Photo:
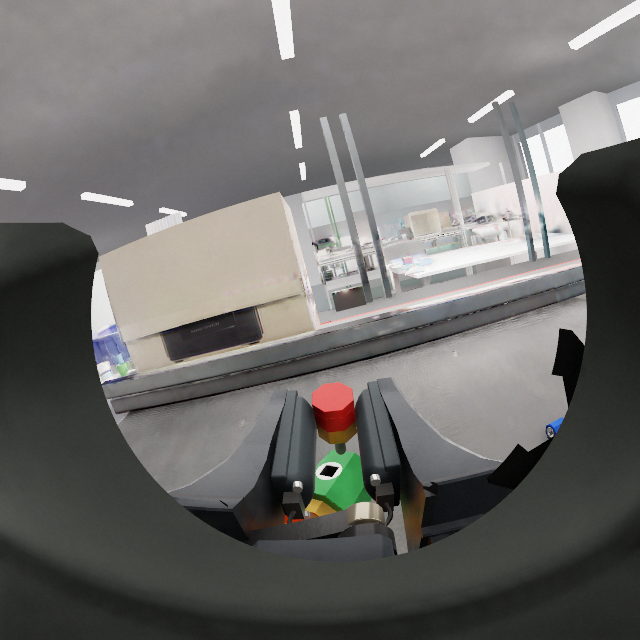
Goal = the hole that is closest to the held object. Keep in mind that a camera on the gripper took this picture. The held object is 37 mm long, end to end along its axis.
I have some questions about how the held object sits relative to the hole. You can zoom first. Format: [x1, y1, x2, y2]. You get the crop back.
[290, 400, 400, 510]
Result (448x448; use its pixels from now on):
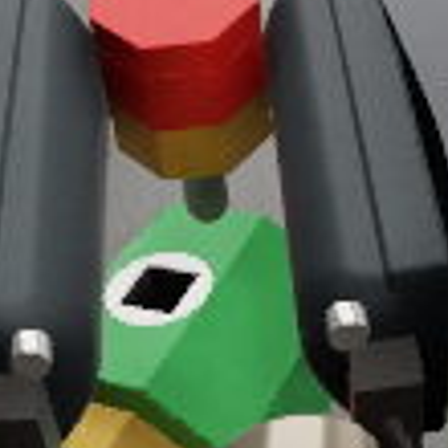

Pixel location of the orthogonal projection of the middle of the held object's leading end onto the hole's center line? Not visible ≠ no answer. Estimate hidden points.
(138, 225)

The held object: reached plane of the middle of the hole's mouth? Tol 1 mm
no

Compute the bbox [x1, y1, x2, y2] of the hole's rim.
[121, 266, 196, 311]

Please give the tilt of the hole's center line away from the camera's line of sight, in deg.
51

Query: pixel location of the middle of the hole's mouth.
(158, 288)

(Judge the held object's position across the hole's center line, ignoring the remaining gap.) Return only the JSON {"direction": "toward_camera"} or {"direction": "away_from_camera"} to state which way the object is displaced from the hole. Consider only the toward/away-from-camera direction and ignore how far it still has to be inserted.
{"direction": "toward_camera"}

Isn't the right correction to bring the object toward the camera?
No

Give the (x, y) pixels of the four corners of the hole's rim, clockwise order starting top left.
(148, 266), (196, 274), (169, 311), (121, 301)

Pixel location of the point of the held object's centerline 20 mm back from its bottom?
(190, 100)

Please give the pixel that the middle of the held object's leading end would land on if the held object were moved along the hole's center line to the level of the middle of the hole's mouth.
(226, 275)

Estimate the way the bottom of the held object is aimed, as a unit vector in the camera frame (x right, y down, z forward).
[0.14, 0.86, 0.50]

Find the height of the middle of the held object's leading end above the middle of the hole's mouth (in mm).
9.9

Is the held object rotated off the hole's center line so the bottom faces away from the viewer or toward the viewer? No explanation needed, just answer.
away

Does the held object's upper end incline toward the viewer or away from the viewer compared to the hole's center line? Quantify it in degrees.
17° toward

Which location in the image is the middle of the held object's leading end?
(208, 212)
